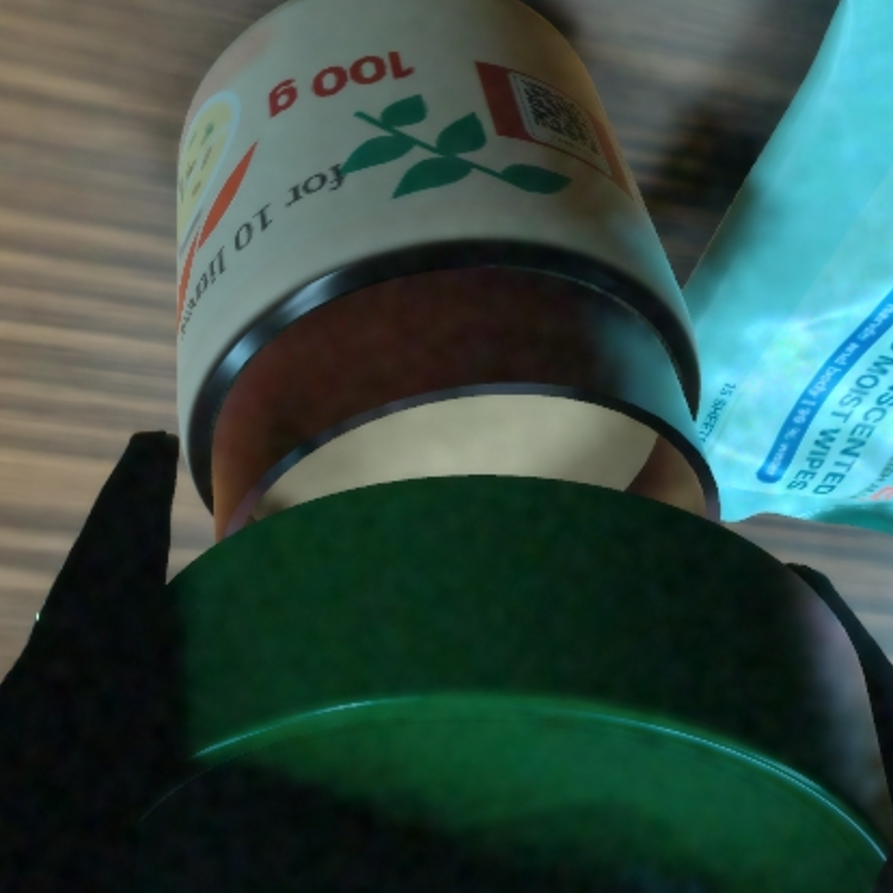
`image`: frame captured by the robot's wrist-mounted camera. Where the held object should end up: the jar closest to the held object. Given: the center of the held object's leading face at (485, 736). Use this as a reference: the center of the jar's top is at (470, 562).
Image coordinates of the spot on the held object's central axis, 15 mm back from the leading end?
(485, 887)
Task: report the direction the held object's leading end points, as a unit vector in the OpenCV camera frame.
[0.06, -0.65, 0.76]
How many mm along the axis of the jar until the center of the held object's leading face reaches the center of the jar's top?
33 mm
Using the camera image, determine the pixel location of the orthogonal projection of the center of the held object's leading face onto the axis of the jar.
(521, 823)
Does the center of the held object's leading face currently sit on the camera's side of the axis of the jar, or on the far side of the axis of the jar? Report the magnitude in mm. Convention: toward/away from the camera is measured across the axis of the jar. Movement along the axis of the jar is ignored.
camera's side, 18 mm
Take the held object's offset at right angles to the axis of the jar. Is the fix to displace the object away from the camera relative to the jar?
Yes
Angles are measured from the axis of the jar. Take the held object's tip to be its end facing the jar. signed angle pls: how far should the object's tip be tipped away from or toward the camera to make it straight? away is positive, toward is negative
-6°
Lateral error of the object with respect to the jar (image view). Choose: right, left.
Left
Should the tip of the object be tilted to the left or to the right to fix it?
The tip should be tilted to the left.
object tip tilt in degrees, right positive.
9
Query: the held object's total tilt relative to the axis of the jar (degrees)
11°
